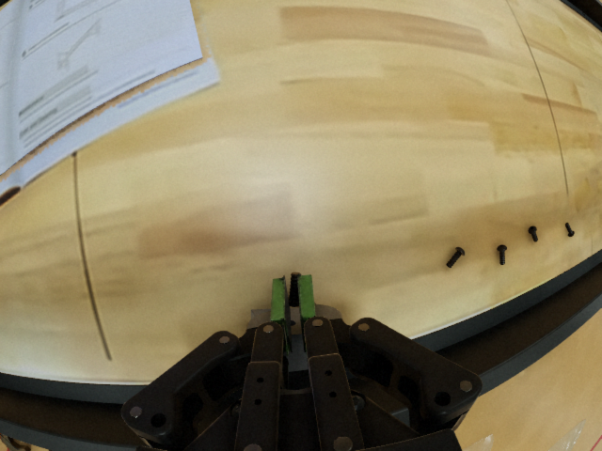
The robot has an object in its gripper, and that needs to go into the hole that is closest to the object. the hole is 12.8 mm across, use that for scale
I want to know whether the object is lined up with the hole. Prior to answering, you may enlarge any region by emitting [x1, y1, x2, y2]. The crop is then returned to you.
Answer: [250, 250, 350, 350]
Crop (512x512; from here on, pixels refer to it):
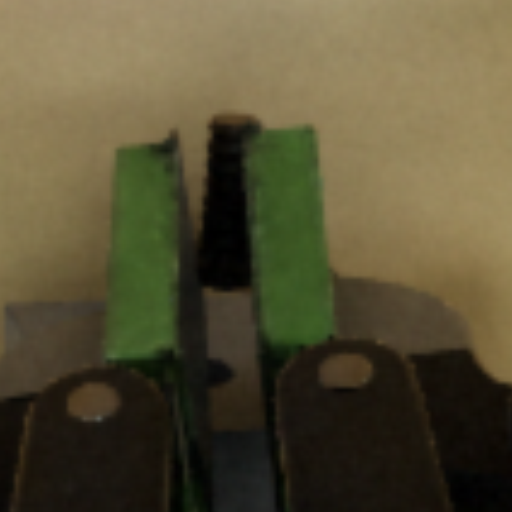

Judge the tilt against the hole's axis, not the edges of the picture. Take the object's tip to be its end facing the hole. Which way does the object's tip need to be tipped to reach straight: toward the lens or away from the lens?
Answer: Toward the lens, by 7°.

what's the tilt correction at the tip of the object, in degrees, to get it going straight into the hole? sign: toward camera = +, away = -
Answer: +7°

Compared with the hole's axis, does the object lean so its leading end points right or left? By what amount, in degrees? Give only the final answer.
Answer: 2 deg left

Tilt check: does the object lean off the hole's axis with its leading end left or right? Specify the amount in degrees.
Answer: 2 deg left

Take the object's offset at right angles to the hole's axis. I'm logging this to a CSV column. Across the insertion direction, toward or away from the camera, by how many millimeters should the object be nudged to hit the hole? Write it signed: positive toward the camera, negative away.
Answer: -7.4

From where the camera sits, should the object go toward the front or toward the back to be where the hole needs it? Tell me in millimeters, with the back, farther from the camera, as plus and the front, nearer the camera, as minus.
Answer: +7.4 mm

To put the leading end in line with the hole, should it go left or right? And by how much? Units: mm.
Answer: 4.2 mm left

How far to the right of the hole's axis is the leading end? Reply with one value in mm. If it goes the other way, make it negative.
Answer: +4.2

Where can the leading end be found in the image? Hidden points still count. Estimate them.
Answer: (222, 282)

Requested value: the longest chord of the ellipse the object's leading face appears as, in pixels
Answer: 83

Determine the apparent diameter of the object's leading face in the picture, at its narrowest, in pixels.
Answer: 32

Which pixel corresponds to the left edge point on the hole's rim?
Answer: (127, 368)

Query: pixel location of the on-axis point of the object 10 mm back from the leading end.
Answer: (229, 200)

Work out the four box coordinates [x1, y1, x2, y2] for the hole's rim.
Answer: [128, 354, 234, 389]

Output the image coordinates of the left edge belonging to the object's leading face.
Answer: (179, 279)

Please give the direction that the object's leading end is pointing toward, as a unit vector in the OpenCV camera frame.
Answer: [-0.08, 0.99, 0.11]

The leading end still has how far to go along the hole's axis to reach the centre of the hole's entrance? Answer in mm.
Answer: 13.6 mm

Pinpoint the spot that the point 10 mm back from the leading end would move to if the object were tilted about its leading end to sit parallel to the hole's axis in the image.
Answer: (226, 197)

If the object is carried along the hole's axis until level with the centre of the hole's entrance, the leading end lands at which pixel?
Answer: (217, 394)
